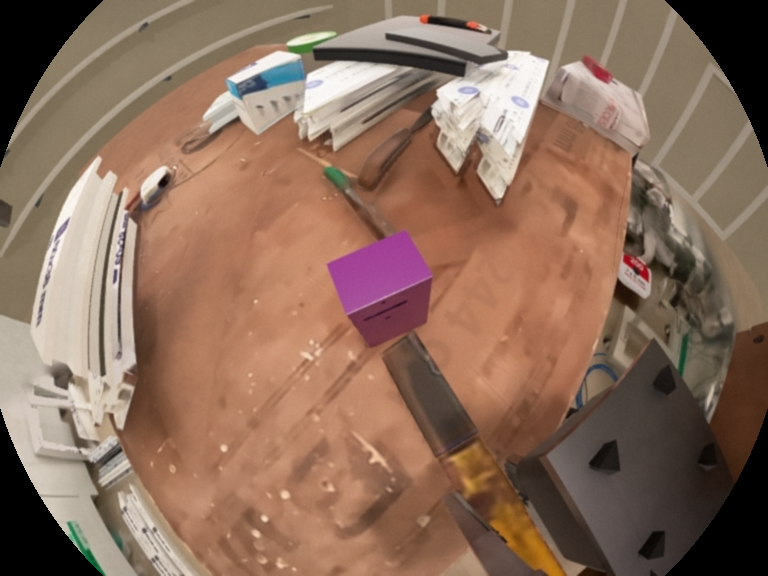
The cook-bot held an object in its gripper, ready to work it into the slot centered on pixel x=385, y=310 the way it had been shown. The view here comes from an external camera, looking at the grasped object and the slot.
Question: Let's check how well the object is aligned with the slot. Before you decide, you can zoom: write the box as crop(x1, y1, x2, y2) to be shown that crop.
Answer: crop(270, 280, 500, 510)
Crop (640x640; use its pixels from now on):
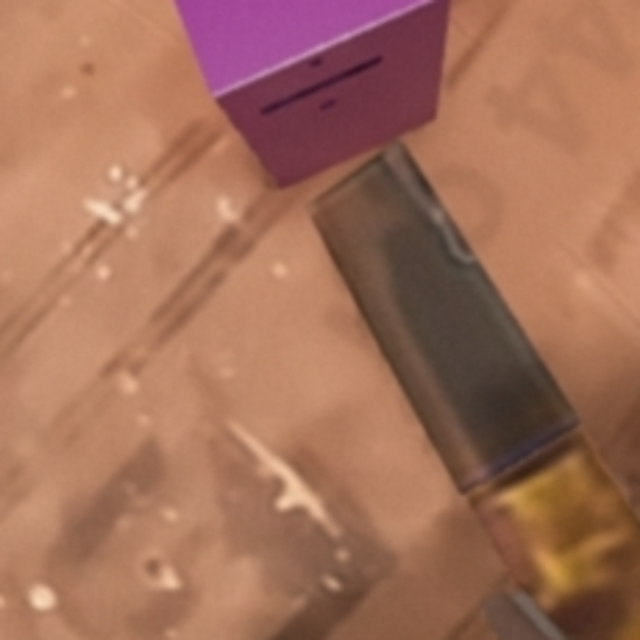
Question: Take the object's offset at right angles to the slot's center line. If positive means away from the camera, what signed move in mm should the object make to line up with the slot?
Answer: -8 mm
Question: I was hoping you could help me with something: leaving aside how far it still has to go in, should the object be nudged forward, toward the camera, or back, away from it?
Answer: forward
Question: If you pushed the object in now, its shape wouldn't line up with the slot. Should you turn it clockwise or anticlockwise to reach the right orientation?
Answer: Turn it clockwise.
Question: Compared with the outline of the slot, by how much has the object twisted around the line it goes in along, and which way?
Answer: Anticlockwise, 16°.
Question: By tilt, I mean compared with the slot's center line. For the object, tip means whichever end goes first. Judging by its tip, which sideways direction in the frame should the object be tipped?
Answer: Right
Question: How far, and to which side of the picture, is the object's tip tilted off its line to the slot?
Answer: 4° to the left
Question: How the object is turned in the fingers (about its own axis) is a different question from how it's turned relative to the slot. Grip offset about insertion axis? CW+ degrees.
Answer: -24°
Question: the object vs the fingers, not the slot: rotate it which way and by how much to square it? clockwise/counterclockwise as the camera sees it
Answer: clockwise, 24°
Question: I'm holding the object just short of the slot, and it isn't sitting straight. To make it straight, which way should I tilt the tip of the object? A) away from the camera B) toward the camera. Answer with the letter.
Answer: B
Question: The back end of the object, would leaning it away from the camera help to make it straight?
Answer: Yes
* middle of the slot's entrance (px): (321, 85)
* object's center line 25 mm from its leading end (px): (414, 279)
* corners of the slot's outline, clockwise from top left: (259, 109), (381, 54), (382, 61), (262, 115)
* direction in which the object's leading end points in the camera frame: [-0.41, -0.65, 0.64]
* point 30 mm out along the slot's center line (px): (389, 228)
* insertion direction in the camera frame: [-0.40, -0.82, 0.41]
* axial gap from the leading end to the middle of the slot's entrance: 16 mm
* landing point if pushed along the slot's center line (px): (319, 102)
